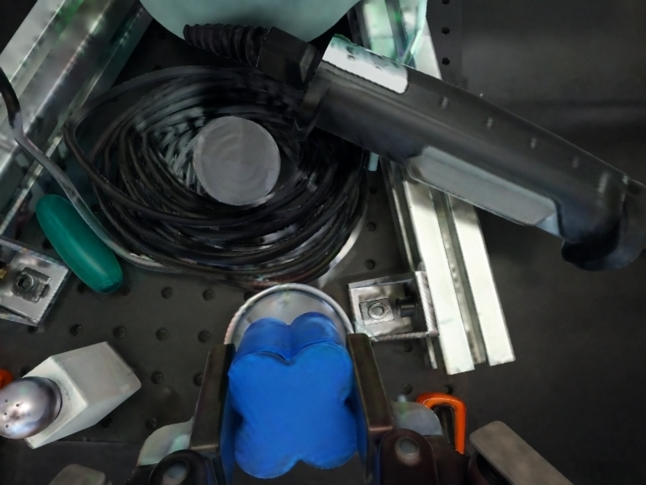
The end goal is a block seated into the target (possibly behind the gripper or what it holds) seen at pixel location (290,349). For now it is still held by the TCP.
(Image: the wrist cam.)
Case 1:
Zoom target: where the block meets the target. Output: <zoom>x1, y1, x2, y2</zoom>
<zoom>150, 220, 390, 460</zoom>
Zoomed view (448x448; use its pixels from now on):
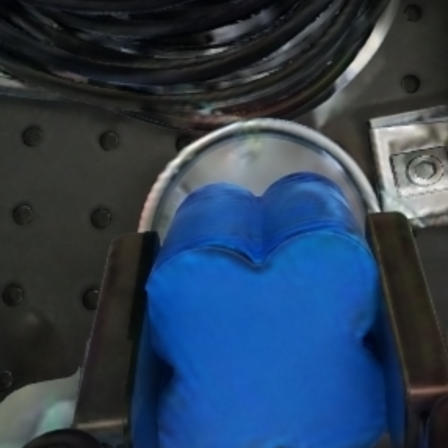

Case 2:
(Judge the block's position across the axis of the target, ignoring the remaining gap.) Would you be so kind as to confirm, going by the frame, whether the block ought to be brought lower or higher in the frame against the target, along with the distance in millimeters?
Higher, 0.7 mm

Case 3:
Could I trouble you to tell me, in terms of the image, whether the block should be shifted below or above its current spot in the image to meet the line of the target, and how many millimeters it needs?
Above, 0.7 mm

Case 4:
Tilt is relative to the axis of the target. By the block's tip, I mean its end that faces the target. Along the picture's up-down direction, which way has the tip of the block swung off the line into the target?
Upward

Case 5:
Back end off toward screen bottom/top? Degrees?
Toward screen bottom, 12°

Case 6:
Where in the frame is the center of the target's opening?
[262, 242]

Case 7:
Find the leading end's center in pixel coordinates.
[267, 265]

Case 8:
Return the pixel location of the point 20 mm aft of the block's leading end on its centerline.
[268, 304]

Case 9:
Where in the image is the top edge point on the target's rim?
[263, 131]

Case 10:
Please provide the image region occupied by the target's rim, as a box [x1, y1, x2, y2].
[151, 131, 371, 360]

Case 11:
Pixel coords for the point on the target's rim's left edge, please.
[149, 243]

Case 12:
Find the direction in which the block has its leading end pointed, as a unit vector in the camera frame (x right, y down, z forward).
[-0.08, -0.05, 1.00]

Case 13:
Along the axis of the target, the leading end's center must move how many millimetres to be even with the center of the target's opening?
Hard to tell when looking along the axis: probably 26 to 47 mm. A side view would settle it.

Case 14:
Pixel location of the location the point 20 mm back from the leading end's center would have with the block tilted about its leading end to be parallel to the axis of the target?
[266, 279]

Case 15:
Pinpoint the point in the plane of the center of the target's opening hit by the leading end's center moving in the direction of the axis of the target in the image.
[267, 245]
